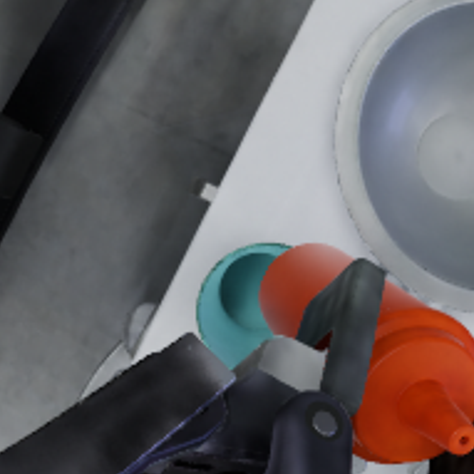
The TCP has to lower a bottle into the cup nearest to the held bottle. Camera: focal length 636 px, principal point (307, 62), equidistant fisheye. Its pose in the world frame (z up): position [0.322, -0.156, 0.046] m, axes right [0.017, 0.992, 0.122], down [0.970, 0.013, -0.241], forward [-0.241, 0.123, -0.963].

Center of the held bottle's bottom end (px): (311, 294)
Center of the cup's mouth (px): (268, 313)
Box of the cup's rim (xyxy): [199, 245, 336, 378]

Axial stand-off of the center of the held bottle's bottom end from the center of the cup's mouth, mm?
Unclear from nearly end-on: probably 0 to 13 mm. A side view would settle it.
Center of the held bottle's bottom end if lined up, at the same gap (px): (270, 316)
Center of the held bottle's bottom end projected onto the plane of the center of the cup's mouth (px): (308, 291)

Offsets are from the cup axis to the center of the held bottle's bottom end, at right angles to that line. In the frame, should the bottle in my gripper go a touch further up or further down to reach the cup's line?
down

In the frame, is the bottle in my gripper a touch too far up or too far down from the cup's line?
up

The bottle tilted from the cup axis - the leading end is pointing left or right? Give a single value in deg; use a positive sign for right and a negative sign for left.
-6

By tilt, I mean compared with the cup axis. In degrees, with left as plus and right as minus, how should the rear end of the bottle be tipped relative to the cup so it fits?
+6°

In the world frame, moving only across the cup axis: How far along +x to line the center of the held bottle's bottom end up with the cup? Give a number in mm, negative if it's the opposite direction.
7.2

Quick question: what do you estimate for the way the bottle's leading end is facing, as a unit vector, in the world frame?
[-0.13, -0.10, -0.99]

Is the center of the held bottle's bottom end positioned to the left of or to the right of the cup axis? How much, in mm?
Right, 13.5 mm

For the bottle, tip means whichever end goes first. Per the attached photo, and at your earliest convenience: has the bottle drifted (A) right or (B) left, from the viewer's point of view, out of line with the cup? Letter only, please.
A

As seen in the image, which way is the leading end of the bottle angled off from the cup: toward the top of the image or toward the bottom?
top

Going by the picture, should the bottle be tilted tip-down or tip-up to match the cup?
tip-down

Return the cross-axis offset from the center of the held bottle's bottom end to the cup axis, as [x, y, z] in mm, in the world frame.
[7.2, -13.6, 0.0]

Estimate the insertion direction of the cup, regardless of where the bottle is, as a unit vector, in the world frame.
[0.00, 0.00, -1.00]
